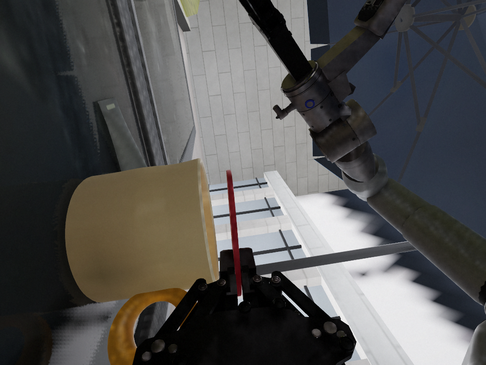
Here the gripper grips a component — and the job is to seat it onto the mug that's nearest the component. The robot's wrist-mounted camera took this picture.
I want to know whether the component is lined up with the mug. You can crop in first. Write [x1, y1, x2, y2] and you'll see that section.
[90, 95, 360, 365]
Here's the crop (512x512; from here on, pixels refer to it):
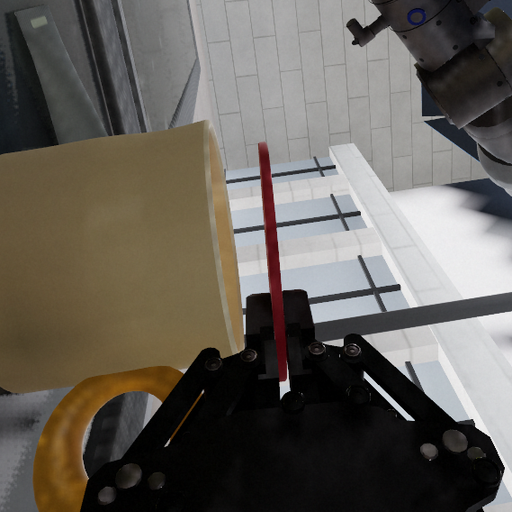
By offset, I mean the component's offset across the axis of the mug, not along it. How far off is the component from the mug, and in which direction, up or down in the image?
9.6 mm down
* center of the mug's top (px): (228, 238)
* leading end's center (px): (267, 257)
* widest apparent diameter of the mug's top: 246 px
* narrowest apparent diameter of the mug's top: 16 px
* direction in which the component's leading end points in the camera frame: [-0.99, 0.08, -0.06]
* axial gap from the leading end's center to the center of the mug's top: 13.9 mm
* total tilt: 3°
